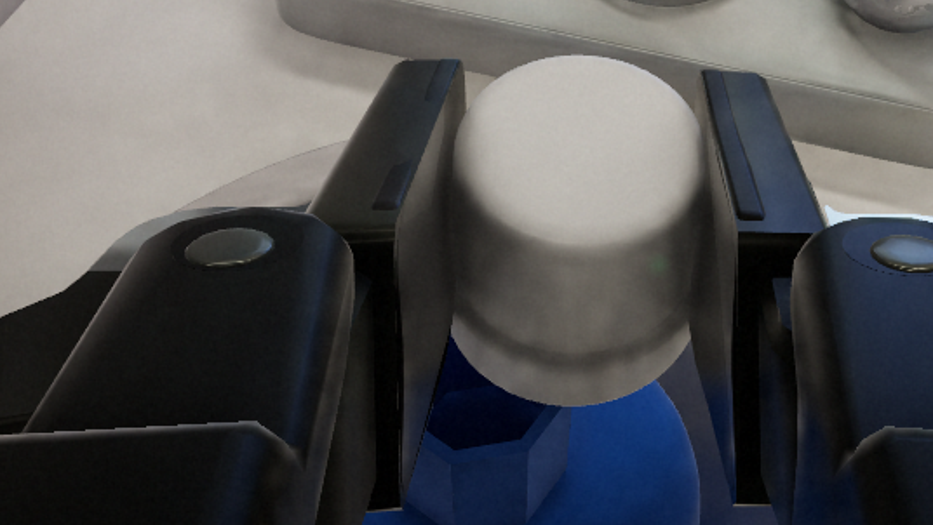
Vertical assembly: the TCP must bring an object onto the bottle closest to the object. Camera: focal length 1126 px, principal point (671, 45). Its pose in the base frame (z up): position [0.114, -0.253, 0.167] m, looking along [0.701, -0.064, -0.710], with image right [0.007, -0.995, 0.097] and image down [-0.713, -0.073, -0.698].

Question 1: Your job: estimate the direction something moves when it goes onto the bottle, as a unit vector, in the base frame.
[0.00, 0.00, -1.00]
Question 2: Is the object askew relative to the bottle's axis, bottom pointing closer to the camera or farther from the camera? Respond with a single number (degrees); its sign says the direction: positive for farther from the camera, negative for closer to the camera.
+1
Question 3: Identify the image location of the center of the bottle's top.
(478, 372)
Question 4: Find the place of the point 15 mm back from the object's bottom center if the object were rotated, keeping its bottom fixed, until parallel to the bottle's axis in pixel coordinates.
(579, 195)
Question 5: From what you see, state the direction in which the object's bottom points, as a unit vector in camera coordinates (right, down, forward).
[-0.10, 0.69, 0.72]
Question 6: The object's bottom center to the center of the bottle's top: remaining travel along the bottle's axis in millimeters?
14 mm
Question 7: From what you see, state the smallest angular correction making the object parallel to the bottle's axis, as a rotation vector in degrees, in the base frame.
[0, 1, 0]
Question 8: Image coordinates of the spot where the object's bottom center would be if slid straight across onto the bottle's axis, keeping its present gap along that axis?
(475, 300)
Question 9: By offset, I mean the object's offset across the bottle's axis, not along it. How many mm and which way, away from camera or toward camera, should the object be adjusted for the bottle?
1 mm toward the camera.
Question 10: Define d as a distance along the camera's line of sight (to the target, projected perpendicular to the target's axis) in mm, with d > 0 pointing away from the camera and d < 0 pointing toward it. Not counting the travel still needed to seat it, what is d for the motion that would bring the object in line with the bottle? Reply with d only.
-1
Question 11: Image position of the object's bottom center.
(573, 286)
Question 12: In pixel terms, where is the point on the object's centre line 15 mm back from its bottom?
(578, 197)
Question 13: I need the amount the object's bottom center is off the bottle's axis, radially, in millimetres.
10
